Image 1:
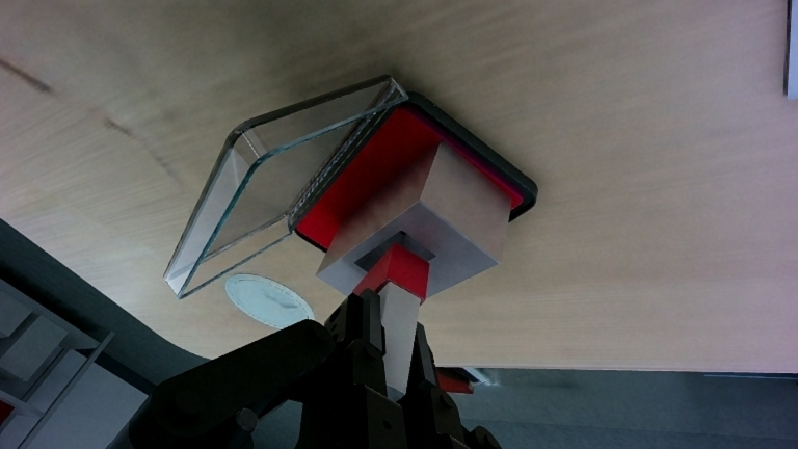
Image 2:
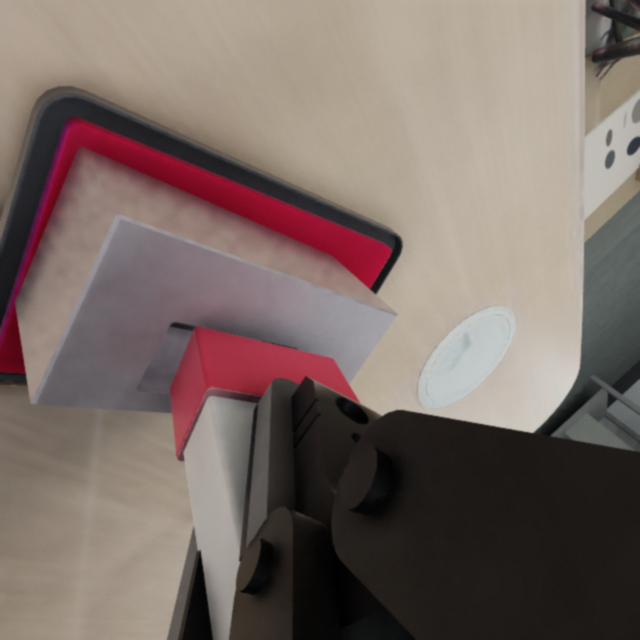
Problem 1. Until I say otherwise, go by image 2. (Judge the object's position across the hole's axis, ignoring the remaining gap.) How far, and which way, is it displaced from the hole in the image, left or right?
5.6 mm right
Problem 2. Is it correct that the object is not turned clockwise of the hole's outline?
Yes
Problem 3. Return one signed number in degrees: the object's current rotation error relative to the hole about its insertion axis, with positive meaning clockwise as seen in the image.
-7
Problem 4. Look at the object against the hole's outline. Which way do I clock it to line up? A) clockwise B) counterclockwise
A
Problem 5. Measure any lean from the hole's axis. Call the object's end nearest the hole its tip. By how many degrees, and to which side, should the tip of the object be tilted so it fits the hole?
9° to the left
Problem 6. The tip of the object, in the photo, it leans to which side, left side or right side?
right
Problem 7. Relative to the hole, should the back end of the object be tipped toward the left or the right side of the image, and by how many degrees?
Toward the right side, 9 degrees
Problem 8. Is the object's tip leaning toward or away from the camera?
It's leaning away from the camera.
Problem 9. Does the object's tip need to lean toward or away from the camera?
It needs to lean toward the camera.
